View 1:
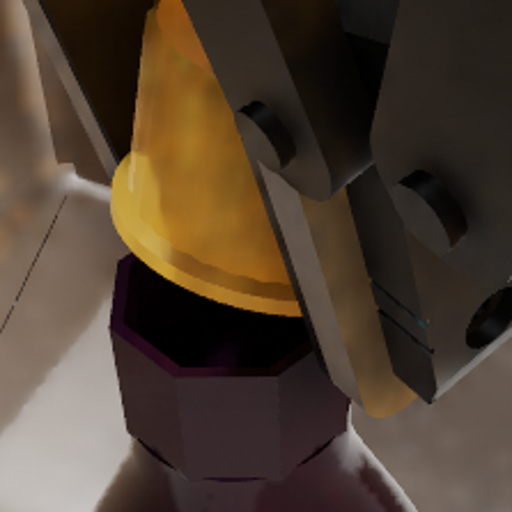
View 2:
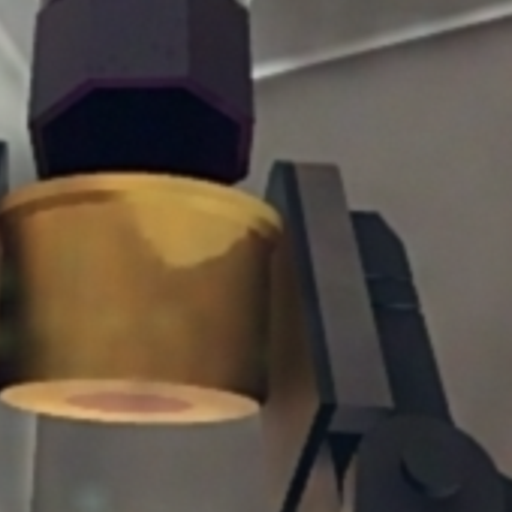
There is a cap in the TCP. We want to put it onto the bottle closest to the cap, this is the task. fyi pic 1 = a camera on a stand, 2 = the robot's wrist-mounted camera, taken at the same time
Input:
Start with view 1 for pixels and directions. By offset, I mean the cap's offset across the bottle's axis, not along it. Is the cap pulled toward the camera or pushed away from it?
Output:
pushed
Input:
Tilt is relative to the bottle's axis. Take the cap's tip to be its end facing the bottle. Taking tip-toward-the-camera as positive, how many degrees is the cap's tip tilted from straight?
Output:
8 degrees
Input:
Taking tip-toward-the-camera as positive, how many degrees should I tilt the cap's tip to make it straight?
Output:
-8 degrees
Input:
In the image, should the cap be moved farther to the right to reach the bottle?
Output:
No
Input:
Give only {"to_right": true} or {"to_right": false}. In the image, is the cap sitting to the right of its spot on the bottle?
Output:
{"to_right": true}
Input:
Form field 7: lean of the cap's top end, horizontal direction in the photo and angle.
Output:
Right, 12°
